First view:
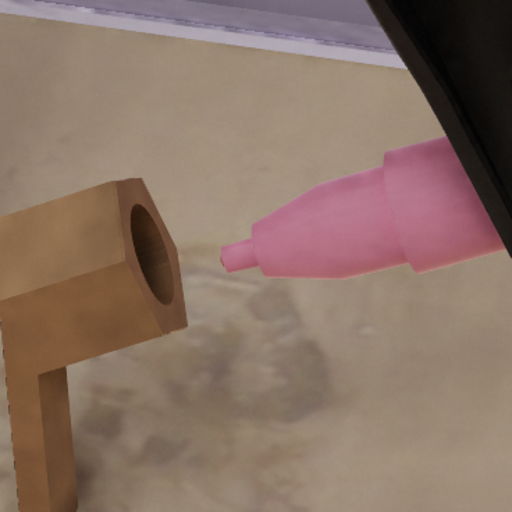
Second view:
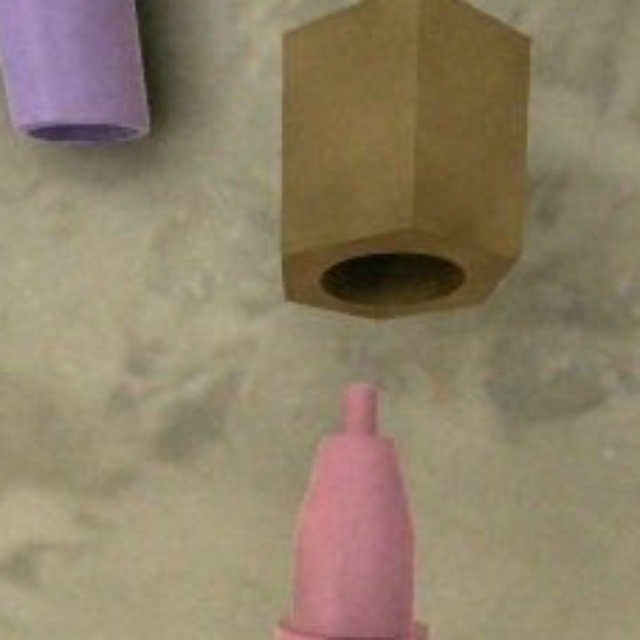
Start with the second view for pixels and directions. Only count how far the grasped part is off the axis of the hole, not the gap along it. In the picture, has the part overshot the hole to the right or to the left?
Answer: It has overshot to the left.
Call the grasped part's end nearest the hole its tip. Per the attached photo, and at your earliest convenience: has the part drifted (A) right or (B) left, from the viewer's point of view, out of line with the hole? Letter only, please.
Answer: B
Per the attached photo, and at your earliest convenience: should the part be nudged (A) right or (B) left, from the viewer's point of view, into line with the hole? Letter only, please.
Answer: A
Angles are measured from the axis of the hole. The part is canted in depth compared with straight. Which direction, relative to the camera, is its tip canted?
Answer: Toward the camera
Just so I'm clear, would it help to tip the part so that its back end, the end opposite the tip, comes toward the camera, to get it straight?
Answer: Yes
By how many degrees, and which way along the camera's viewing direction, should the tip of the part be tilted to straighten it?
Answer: 3° away from the camera
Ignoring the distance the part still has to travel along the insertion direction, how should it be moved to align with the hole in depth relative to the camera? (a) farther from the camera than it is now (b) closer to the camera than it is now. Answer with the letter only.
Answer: b
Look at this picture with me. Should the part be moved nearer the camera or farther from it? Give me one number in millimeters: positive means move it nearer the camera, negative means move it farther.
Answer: +2.8 mm
